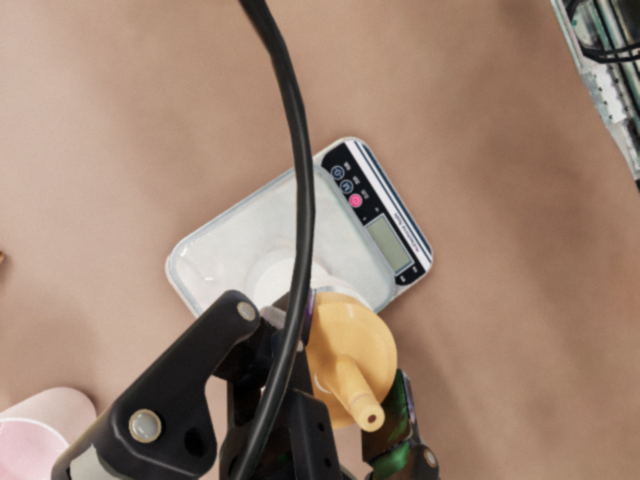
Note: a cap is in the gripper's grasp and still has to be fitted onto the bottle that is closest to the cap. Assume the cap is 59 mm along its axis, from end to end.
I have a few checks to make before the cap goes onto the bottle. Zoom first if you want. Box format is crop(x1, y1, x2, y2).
crop(170, 220, 430, 480)
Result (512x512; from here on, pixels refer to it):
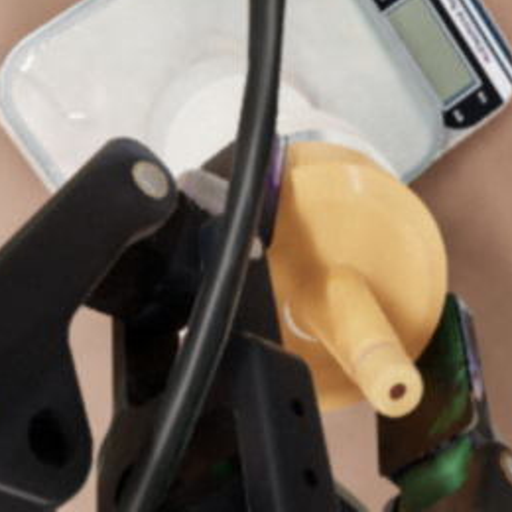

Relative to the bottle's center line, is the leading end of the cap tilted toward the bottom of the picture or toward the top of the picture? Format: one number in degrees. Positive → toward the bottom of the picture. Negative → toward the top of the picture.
-4

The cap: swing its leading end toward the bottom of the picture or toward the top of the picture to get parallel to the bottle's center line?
down

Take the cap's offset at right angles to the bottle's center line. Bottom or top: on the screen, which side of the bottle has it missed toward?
bottom

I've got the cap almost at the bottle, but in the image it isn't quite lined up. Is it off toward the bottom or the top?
bottom

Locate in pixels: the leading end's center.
(305, 258)

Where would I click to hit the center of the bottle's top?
(303, 217)

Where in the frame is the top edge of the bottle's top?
(303, 116)

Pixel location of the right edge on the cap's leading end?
(417, 250)

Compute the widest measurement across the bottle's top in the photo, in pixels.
202 px

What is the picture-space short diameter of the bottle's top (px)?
190 px

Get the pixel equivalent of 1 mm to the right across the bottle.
3.9

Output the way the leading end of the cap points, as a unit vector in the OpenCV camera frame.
[-0.23, -0.11, 0.97]

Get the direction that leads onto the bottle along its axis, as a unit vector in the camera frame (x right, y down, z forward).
[-0.21, -0.03, 0.98]

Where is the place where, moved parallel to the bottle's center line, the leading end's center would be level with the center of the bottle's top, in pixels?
(285, 233)

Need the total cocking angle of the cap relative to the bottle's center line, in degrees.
5°

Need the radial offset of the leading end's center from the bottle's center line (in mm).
6 mm
